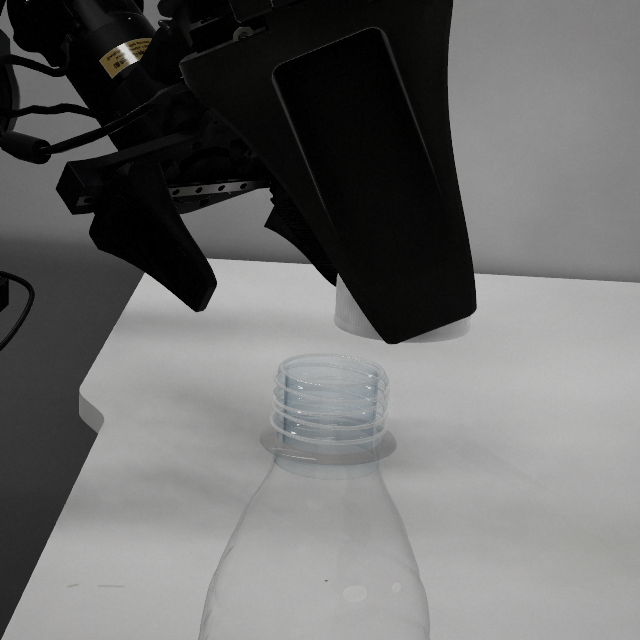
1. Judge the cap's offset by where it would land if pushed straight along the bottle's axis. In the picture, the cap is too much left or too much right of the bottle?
Too much right

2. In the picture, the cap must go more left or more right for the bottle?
More left
